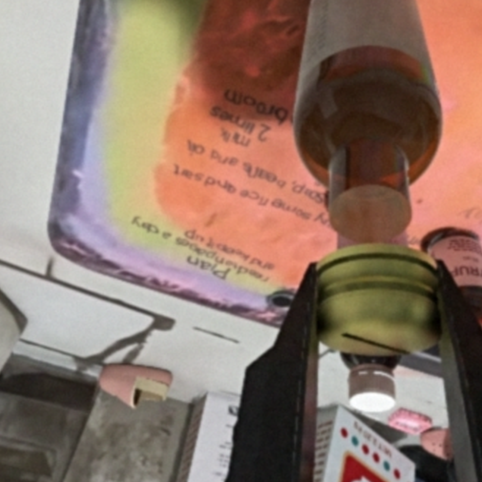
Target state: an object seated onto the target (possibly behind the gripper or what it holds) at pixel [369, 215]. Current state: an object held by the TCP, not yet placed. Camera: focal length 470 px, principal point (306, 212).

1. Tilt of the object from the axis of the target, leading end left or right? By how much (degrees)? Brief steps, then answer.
Leading end at (375, 268)
10 mm back along its center line: (376, 306)
If it were straight, that would be at (376, 301)
The difference has a component of 0.4 px left
At about 4.21 px/mm, that's 0.4 / 4.21 = 0.1 mm
Its back end leans asin(0.1 / 10) = 1° that way, so its leading end points right
So: 1° right
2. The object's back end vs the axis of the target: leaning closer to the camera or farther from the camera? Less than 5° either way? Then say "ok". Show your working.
If it were straight, the object would be seen about 52° from end-on
It's seen about 66° from end-on
Its back end leans 66 - 52 = 14° farther from the camera, so its leading end points closer to the camera
So: farther
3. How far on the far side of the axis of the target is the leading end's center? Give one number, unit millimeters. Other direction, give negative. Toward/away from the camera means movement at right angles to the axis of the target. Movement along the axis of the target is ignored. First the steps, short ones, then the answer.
Leading end at (375, 268), target at (369, 215)
Gap along the axis ≈ 14.0 mm
Pushed straight on, it lands at (373, 228)
Its miss has a component of 12.2 px farther from the camera
Scale that way ≈ 2.56 px/mm
Offset = 12.2 / 2.56 = 4.8 mm
So: +4.8
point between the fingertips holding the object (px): (374, 265)
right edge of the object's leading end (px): (436, 267)
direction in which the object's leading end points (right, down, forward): [0.04, -0.86, 0.51]
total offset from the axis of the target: 4.8 mm
